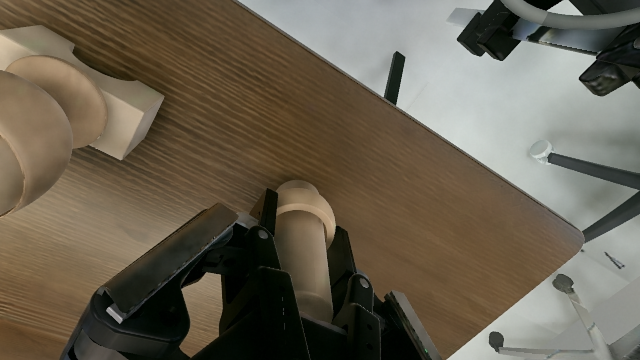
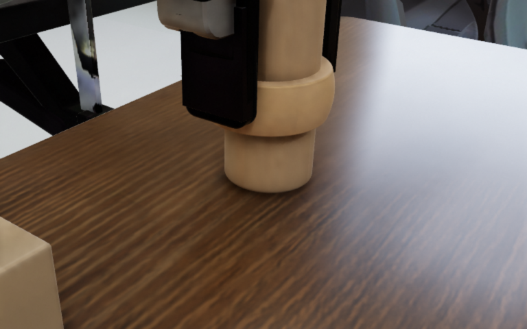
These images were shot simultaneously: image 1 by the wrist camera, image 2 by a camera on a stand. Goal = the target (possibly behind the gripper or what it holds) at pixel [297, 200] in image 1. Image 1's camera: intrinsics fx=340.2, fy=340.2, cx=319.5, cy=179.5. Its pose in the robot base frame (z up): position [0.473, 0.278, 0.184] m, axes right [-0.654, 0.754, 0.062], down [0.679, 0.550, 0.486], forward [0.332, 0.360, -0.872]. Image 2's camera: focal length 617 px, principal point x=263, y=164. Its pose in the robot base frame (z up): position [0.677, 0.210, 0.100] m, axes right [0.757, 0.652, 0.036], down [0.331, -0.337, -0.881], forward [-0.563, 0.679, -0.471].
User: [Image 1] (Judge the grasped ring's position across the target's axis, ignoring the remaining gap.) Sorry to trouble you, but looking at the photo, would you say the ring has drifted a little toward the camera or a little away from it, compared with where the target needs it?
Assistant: toward

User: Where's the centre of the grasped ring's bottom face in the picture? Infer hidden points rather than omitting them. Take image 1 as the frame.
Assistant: x=297, y=217

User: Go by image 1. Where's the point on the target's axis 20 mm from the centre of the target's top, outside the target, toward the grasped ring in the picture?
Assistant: x=297, y=218

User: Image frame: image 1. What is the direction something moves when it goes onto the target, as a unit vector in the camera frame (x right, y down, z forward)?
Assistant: [-0.06, -0.49, 0.87]

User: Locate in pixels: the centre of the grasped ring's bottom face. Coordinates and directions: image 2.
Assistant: x=265, y=109

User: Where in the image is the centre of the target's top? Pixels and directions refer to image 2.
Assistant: x=268, y=169

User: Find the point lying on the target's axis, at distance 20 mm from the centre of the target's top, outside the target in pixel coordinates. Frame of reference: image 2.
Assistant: x=270, y=114

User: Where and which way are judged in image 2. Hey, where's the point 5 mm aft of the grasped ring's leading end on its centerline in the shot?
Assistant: x=265, y=95

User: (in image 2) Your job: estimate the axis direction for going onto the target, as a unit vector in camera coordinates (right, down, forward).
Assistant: [-0.04, 0.88, 0.47]

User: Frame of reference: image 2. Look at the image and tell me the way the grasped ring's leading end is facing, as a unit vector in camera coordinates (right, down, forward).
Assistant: [-0.04, 0.88, 0.48]

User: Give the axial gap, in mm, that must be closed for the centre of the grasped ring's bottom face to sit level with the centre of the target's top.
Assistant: 21.5 mm

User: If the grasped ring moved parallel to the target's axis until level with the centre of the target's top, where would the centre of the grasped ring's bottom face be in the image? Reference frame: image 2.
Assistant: x=262, y=169

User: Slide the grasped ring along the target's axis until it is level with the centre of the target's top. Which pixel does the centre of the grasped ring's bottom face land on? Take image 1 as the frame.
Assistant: x=297, y=197
